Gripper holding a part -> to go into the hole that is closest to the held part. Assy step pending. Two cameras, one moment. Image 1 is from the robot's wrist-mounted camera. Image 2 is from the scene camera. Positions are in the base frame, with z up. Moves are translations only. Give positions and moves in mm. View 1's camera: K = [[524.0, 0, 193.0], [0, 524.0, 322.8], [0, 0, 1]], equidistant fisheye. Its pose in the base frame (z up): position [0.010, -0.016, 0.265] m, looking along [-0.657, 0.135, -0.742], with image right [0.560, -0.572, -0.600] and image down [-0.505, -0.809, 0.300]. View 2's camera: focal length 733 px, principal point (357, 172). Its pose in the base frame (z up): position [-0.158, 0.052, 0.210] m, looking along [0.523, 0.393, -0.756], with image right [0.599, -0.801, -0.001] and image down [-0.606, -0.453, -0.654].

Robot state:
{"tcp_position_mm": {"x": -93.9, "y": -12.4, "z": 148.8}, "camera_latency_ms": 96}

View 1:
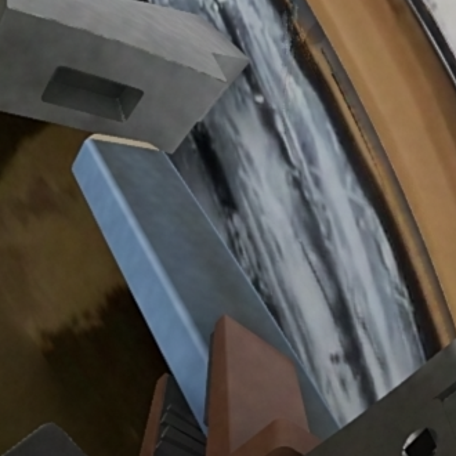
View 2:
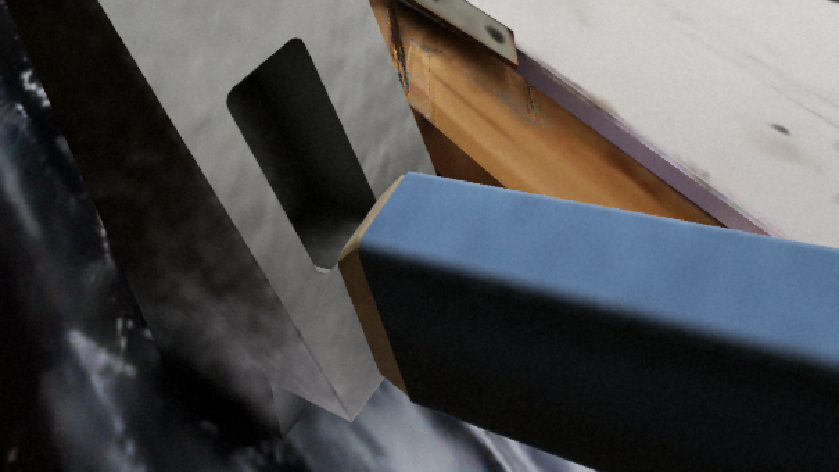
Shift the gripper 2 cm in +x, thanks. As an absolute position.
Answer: {"x": -73.9, "y": -12.4, "z": 148.8}

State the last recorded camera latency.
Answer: 96 ms
